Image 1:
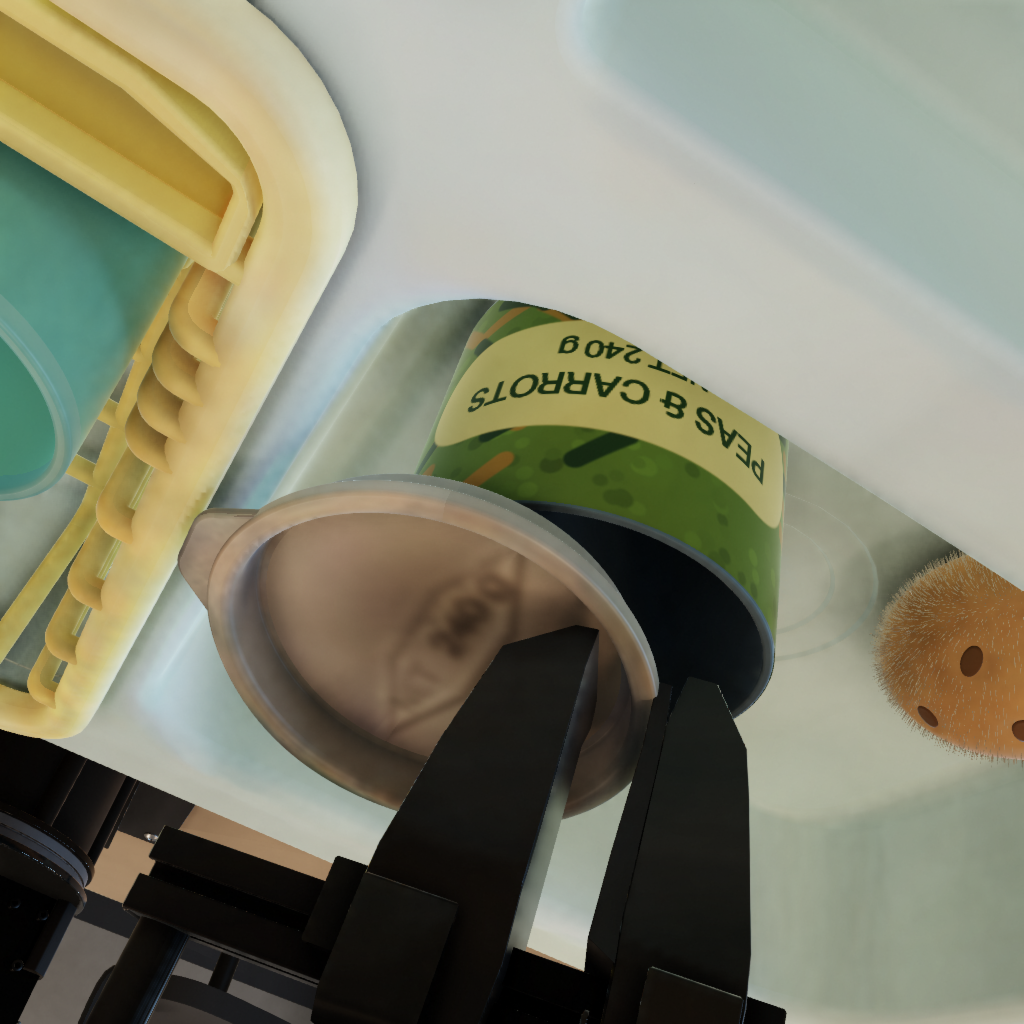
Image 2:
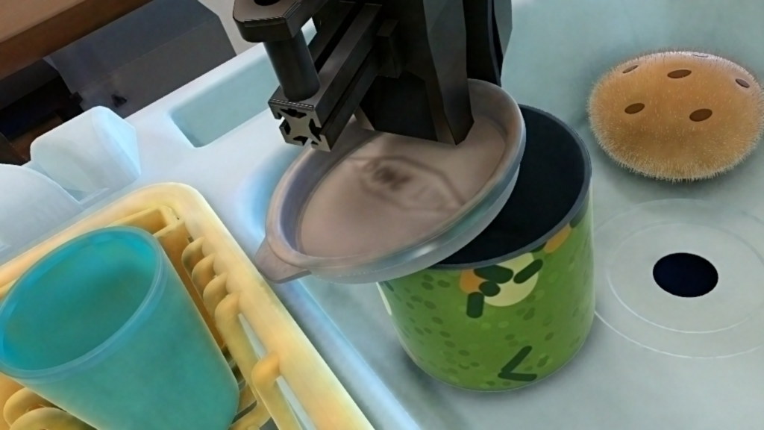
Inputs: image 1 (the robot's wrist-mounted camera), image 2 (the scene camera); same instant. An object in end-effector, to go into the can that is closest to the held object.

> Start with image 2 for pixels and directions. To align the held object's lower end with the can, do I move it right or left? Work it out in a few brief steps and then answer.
Leading end at (401, 192), can at (463, 174)
Gap along the axis ≈ 8.4 mm
Pushed straight in, it lands at (409, 216)
Its miss has a component of 63.0 px left
Scale that way ≈ 3.94 px/mm
Offset = 63.0 / 3.94 = 16.0 mm
Answer: right
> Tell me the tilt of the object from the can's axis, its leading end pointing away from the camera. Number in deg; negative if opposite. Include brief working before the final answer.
Leading end at (401, 192)
10 mm back along its center line: (384, 161)
If it were straight, that would be at (392, 161)
The difference has a component of 2.8 px away from the camera
At about 2.72 px/mm, that's 2.8 / 2.72 = 1.0 mm
Its back end leans asin(1.0 / 10) = 6° that way, so its leading end points toward the camera
Answer: -6
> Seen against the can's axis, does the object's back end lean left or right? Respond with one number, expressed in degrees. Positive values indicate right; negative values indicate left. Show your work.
Leading end at (401, 192)
10 mm back along its center line: (384, 161)
If it were straight, that would be at (392, 161)
The difference has a component of 7.6 px left
At about 4.31 px/mm, that's 7.6 / 4.31 = 1.8 mm
Its back end leans asin(1.8 / 10) = 10° that way, so its leading end points right
Answer: -10
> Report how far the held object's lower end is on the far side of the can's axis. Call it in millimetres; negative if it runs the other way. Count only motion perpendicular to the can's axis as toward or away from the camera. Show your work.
Image 2: leading end at (401, 192), can at (463, 174)
Image 1: leading end at (443, 634), can at (565, 640)
Let g be the gap along the axis, d the offset away from image 2's camera, and s the offset to the right in image 2
s ≈ -16.0 mm
In image 2 it looks -1.0 mm out along the axis: 0.75 g + 0.66 d + 0.04 s = -1.0
In image 1 it looks 3.4 mm out along the axis: 0.84 g - 0.33 d + 0.43 s = 3.4
Solving: g = 8.3 mm, d = -10.0 mm
Answer: -10.0
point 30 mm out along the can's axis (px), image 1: (523, 820)
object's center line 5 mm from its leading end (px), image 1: (433, 658)
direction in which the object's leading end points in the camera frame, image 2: [0.42, 0.70, 0.58]
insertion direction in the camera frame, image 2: [0.24, 0.69, 0.68]
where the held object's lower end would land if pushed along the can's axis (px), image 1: (457, 589)
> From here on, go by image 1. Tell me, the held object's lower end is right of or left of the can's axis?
left
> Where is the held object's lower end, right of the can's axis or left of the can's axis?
left
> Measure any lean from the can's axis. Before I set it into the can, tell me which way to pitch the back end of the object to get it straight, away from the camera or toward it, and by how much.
Away from the camera by 12°
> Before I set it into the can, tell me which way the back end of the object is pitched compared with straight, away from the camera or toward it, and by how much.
Toward the camera by 12°
